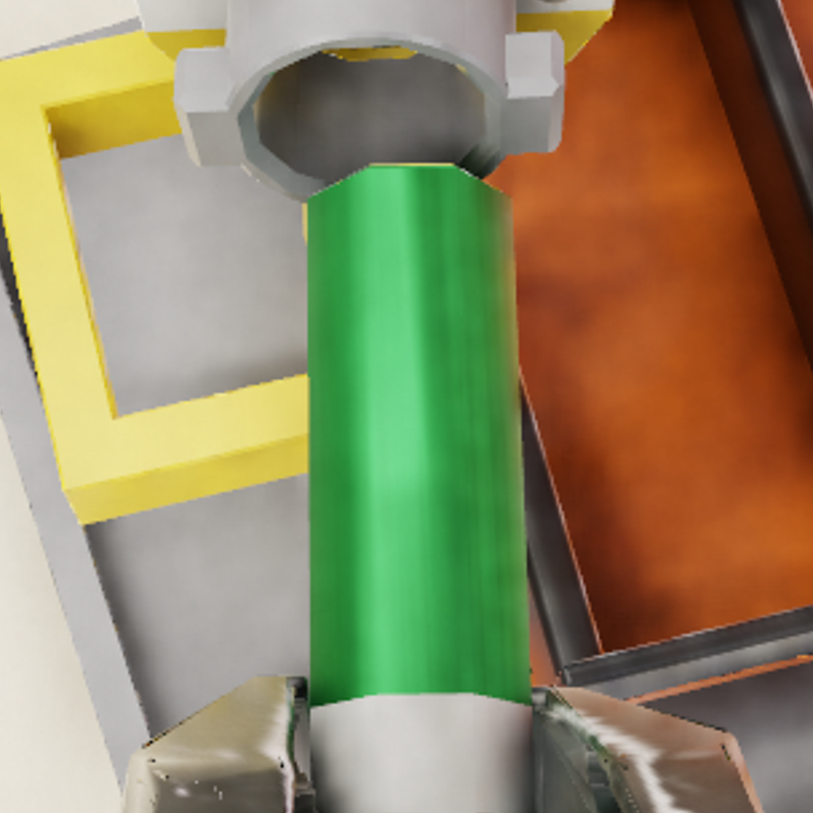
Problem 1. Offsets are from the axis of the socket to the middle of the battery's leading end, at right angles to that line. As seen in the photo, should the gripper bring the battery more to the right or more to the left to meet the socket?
It should bring it more to the left.
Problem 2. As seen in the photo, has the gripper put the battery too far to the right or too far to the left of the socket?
It has put it too far to the right.
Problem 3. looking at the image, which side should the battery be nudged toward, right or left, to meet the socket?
left
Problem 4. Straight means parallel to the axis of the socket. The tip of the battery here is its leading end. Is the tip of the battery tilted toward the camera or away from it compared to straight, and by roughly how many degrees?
Toward the camera, 5°
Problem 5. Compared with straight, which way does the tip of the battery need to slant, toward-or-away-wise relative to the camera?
Away from the camera
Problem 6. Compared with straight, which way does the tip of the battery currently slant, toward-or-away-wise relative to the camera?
Toward the camera
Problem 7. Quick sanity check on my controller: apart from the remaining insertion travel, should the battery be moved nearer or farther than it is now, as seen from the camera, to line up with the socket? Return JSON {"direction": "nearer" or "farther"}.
{"direction": "nearer"}
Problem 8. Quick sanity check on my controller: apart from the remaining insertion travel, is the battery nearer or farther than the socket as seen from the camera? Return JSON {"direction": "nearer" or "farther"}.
{"direction": "farther"}
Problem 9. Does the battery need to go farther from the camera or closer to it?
Closer to the camera, by 5 mm.
